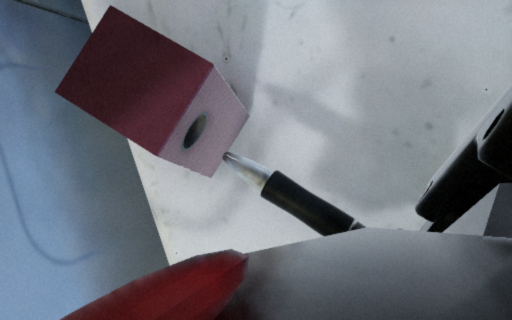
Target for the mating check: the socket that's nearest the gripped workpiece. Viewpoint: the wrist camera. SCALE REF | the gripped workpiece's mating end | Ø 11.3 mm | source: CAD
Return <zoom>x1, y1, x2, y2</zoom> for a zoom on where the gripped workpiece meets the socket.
<zoom>140, 60, 340, 260</zoom>
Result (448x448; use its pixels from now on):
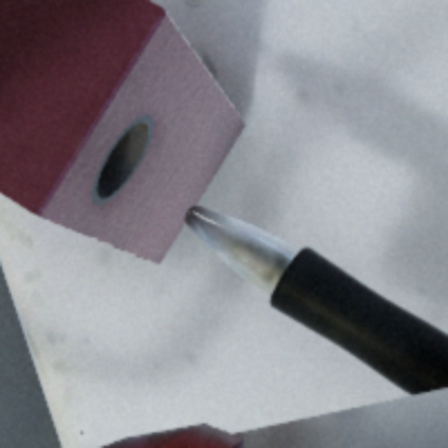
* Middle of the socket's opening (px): (123, 160)
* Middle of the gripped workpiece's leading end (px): (188, 212)
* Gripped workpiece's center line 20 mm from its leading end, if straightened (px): (293, 276)
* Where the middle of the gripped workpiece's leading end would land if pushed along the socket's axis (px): (131, 177)

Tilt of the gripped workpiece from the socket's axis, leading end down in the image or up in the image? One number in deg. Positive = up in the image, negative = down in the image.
0

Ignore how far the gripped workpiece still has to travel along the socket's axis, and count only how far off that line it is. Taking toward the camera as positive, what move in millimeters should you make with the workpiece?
8.0 mm

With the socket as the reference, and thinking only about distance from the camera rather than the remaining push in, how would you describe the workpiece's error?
Further from the camera than the target
